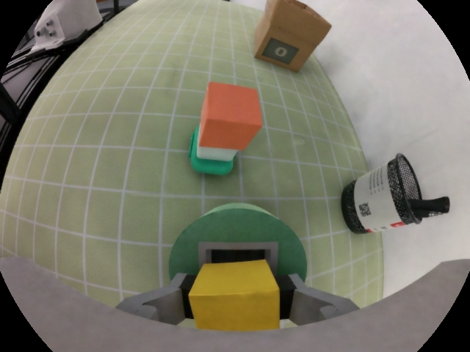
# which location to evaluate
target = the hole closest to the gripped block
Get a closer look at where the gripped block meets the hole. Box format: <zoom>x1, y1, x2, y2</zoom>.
<zoom>170, 222, 300, 352</zoom>
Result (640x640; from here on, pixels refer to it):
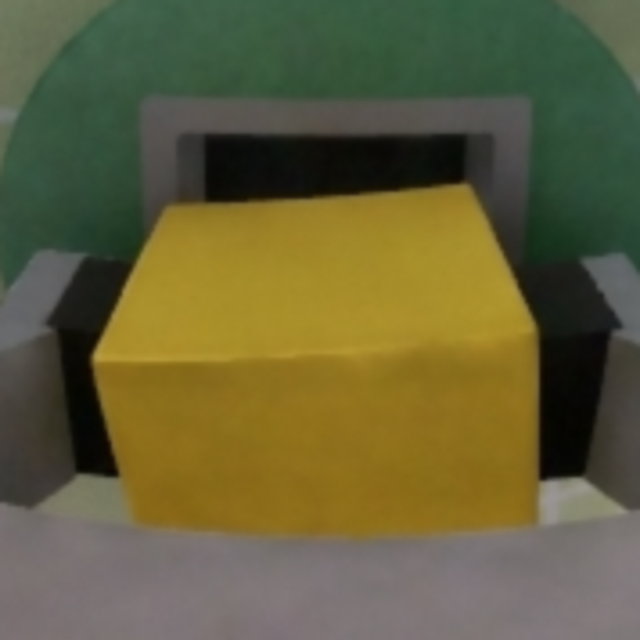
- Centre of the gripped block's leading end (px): [330, 327]
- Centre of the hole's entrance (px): [334, 278]
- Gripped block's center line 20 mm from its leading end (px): [327, 429]
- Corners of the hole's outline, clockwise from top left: [174, 130], [497, 131], [478, 395], [187, 393]
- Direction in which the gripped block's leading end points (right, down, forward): [0.02, 0.10, 1.00]
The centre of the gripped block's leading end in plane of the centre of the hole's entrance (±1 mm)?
Yes
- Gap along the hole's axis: 1 mm
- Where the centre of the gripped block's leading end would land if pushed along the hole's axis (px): [330, 324]
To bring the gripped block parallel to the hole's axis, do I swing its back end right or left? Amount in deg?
0 deg
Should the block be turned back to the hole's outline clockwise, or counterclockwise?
clockwise
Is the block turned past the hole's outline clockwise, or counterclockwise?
counterclockwise
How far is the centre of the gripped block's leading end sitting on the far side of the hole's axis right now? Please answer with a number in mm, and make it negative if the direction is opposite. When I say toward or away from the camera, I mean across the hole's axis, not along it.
+6
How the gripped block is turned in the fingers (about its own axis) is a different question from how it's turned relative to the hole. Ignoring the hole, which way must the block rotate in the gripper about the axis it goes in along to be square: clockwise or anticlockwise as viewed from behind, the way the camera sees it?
clockwise
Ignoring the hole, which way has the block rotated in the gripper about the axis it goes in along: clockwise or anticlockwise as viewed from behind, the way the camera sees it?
anticlockwise
